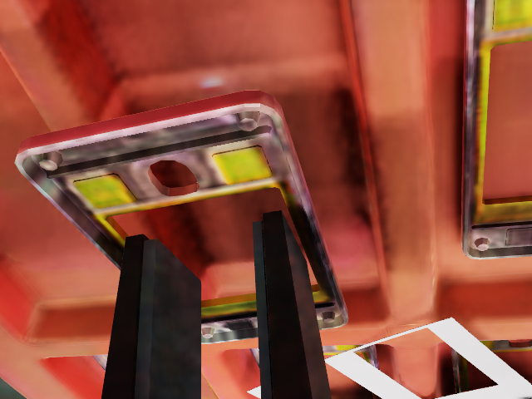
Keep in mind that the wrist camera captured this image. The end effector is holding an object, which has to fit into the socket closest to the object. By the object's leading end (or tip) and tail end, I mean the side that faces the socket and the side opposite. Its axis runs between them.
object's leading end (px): (222, 246)
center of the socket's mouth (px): (248, 194)
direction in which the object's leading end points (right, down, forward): [-0.03, -0.81, 0.59]
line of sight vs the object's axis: 59°
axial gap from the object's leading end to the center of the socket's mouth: 16 mm
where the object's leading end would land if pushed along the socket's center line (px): (232, 199)
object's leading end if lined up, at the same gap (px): (239, 241)
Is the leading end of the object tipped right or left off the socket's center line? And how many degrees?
9° left
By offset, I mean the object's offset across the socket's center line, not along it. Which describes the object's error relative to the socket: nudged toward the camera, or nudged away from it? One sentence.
It's nudged away from the camera.
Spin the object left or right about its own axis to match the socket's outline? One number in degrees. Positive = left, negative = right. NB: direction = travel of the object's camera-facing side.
0
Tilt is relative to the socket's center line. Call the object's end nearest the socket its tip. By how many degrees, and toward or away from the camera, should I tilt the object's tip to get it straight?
8 degrees, away from the camera.
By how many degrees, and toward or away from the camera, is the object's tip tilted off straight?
8 degrees, toward the camera.
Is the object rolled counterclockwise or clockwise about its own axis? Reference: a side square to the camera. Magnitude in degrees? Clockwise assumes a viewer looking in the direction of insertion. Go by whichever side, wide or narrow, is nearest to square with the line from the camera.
19° counterclockwise
